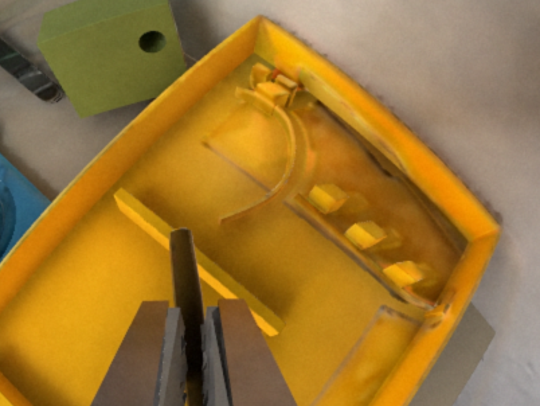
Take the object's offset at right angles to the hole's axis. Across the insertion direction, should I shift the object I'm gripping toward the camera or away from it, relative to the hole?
I should shift it away from the camera.
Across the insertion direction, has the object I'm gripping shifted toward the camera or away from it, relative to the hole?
It has shifted toward the camera.
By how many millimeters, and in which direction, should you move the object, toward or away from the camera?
1.9 mm away from the camera
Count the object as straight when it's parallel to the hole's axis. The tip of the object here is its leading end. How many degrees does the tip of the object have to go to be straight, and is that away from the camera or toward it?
11°, away from the camera
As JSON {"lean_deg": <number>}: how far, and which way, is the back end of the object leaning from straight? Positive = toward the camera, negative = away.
{"lean_deg": -11}
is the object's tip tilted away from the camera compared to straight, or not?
no
